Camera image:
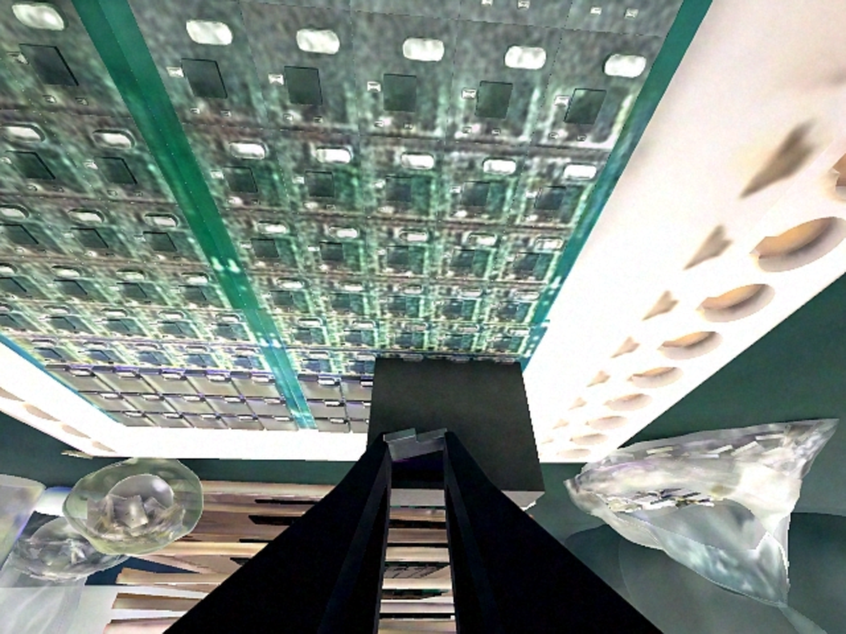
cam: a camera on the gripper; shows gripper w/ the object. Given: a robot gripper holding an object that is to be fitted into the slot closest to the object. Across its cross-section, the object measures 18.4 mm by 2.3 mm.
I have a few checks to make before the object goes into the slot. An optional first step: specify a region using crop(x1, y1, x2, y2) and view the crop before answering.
crop(350, 360, 490, 500)
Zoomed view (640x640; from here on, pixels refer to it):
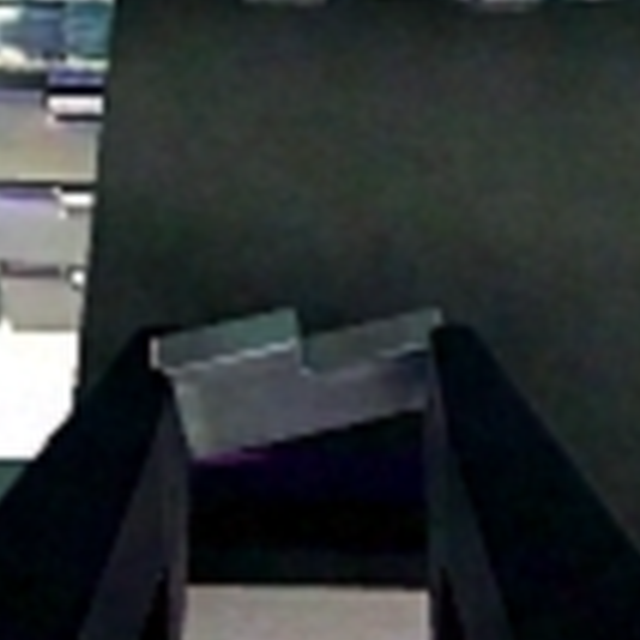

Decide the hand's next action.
Swing the object's rear end 3° to the right and 4° away from the viewer, pivoting on its leading end. Roll it 13° clockwise, as seen from its rear end. Shift the object 3 mm to the right and 2 mm toward the viewer. Then guide it straight in.

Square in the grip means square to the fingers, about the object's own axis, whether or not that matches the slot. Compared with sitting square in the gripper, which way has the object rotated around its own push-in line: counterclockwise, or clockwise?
It has rotated counterclockwise, by 12 degrees.

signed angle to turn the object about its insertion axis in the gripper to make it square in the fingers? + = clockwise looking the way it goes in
+12°
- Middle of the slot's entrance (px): (330, 499)
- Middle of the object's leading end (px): (307, 417)
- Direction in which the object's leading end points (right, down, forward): [0.00, 0.58, 0.81]
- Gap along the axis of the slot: 11 mm
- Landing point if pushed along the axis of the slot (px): (301, 468)
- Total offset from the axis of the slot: 3 mm
